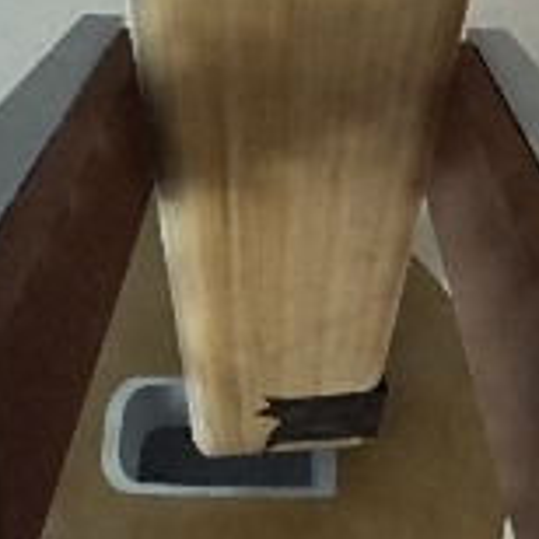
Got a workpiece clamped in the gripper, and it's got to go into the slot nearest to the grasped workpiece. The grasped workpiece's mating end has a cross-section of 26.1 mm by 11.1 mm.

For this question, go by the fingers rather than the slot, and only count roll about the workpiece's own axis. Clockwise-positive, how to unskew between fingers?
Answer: +6°

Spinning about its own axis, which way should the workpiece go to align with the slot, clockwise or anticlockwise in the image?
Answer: It should go clockwise.

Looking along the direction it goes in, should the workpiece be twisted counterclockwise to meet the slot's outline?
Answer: No.

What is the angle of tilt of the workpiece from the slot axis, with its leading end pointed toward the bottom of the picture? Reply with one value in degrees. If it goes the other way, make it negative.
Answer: 6

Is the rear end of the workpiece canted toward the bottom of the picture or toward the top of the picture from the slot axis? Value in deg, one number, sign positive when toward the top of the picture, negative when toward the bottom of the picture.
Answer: 6

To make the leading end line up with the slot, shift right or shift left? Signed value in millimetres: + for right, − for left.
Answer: -9

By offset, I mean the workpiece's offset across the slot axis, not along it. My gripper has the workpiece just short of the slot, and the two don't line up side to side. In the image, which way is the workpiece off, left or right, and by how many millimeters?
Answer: Right, 9 mm

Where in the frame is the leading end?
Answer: [281, 419]

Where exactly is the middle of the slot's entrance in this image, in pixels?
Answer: [220, 432]

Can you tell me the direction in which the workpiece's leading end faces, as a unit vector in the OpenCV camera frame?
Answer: [-0.03, 0.68, 0.73]

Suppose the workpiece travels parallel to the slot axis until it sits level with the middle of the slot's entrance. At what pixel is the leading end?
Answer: [280, 423]

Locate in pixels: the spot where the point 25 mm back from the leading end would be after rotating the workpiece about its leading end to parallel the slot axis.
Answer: [284, 364]

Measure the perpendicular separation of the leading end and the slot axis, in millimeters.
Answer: 9 mm
